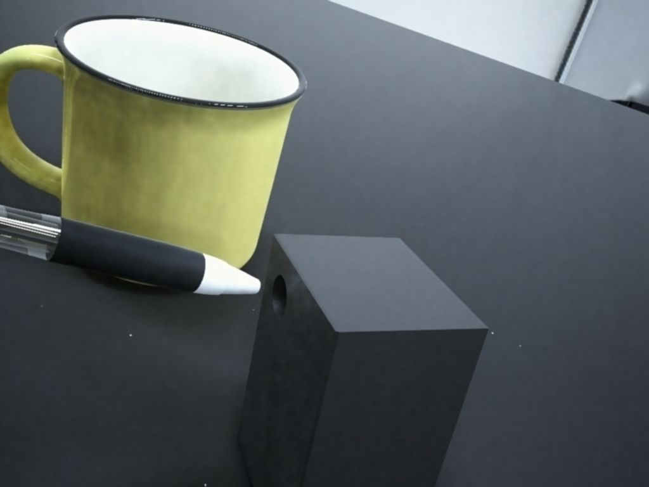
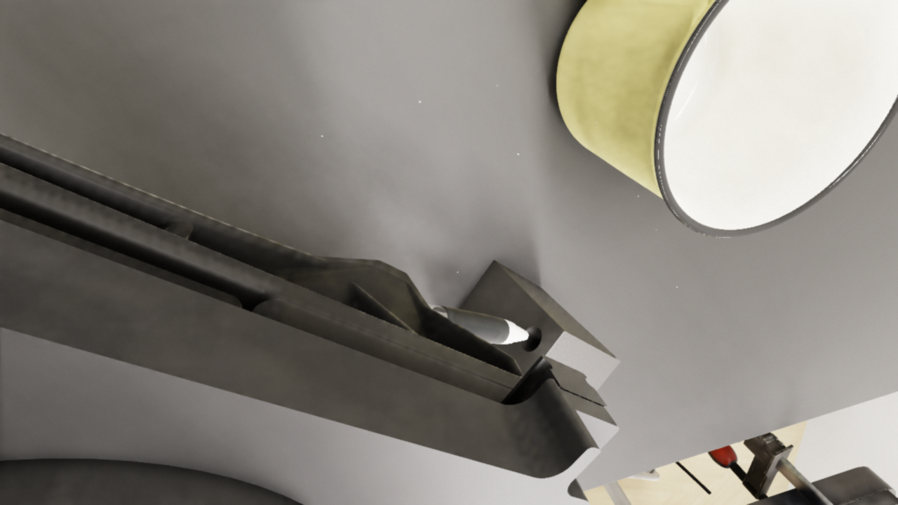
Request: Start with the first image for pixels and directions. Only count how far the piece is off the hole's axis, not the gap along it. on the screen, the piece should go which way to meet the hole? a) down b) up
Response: a

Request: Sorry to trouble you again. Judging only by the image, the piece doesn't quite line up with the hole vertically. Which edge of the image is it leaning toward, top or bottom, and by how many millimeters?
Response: Top, 2.6 mm

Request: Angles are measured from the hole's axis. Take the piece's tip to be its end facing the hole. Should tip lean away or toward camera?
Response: toward

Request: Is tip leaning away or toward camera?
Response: away

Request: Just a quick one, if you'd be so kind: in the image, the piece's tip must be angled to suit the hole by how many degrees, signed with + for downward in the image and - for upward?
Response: -11°
